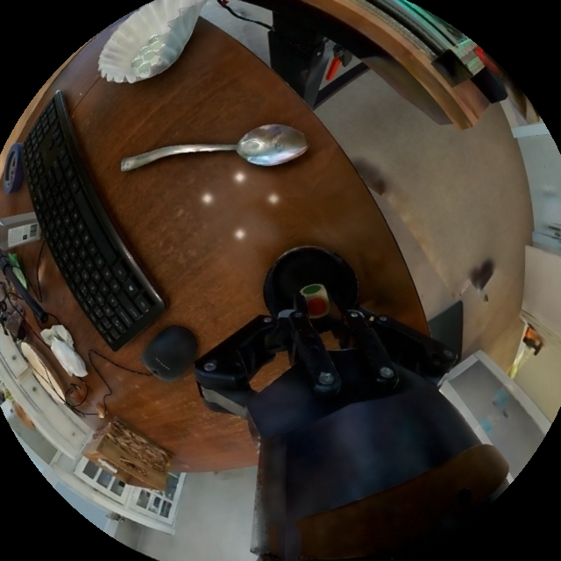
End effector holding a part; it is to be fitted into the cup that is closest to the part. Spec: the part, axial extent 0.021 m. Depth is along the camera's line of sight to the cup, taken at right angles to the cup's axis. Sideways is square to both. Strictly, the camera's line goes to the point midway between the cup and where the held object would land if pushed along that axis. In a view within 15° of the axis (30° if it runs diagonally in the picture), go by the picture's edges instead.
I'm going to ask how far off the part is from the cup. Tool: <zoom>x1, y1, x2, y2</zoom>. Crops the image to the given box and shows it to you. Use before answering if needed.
<zoom>210, 220, 360, 370</zoom>
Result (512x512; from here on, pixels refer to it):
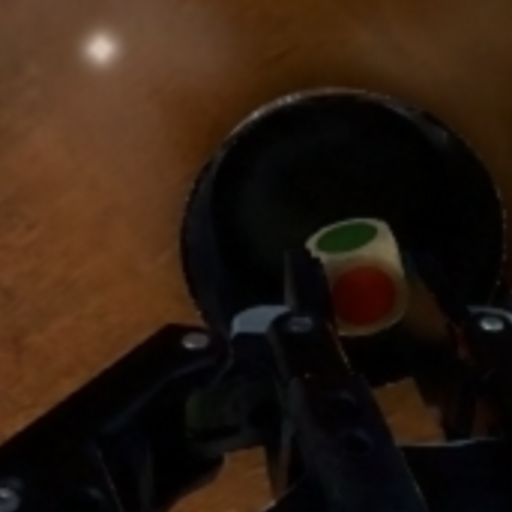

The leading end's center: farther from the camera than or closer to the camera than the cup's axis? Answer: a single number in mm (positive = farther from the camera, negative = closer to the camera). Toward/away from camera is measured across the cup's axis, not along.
+0.4
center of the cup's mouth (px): (348,253)
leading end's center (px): (350,257)
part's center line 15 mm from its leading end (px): (358,284)
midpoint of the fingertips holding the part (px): (356,286)
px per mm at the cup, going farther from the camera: 3.6
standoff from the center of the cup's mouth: 1.8 mm
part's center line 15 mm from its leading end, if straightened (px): (359,282)
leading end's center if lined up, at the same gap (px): (349,256)
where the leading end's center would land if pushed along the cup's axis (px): (349,255)
